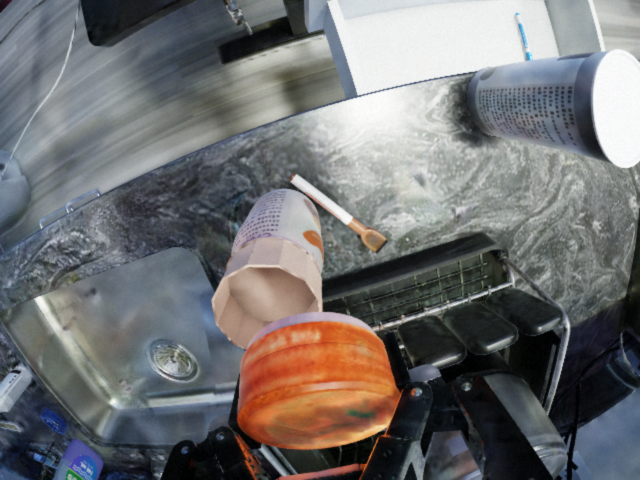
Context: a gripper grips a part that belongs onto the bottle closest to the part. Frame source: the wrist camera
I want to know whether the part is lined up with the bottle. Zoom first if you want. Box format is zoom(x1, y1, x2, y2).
zoom(120, 150, 440, 470)
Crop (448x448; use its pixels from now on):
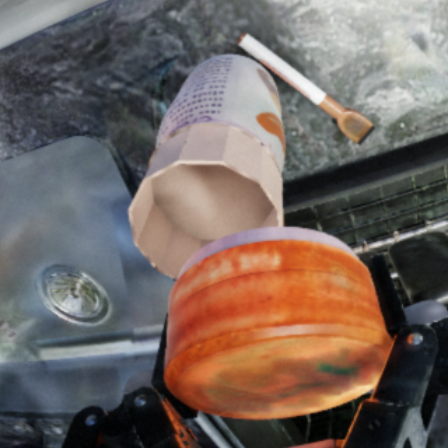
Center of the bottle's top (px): (204, 229)
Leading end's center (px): (269, 287)
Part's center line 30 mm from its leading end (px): (279, 362)
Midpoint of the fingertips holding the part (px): (278, 292)
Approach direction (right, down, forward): [-0.03, -0.37, 0.93]
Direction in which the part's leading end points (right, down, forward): [-0.12, -0.58, 0.81]
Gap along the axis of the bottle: 29.5 mm
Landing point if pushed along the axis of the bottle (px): (269, 239)

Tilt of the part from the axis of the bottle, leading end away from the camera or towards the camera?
Towards

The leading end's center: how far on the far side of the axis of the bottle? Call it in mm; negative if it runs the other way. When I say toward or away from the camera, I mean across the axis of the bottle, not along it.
1.7

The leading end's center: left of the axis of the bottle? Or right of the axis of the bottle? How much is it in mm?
Right, 26.5 mm
